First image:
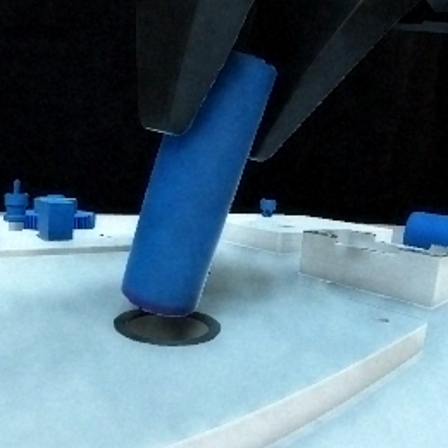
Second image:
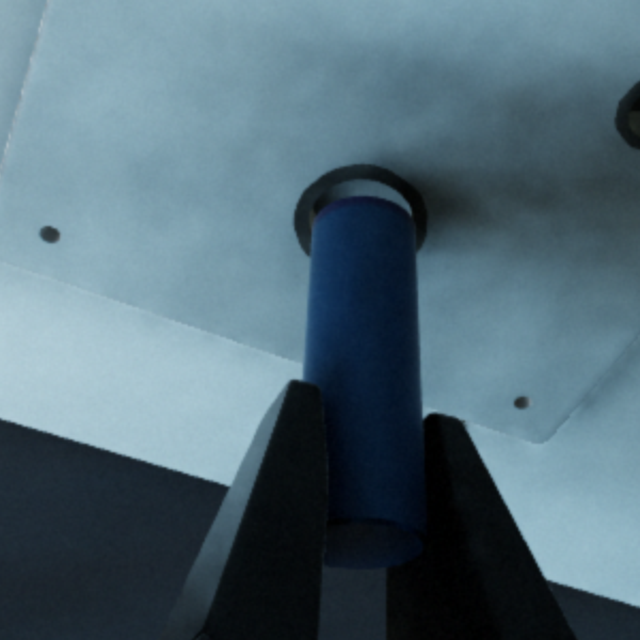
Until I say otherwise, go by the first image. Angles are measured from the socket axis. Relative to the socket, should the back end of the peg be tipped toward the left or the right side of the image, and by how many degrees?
Toward the left side, 13 degrees
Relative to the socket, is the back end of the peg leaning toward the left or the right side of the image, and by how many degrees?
Toward the right side, 13 degrees
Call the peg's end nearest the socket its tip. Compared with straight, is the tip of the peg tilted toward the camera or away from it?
The tip is tilted 9° away from the camera.
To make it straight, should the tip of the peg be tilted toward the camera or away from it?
The tip should be tilted 9° toward the camera.
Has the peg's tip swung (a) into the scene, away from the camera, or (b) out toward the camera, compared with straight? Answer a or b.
a
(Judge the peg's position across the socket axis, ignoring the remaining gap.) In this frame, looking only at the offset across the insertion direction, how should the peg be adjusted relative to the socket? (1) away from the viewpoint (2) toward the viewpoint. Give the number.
2
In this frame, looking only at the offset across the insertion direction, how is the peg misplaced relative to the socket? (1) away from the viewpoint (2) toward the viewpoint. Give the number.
1
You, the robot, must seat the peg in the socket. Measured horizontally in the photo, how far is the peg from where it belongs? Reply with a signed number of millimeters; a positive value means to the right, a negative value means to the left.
-2 mm
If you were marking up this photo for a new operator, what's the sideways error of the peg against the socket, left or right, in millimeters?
Left, 2 mm
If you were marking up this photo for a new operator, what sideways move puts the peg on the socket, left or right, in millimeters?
Right, 2 mm
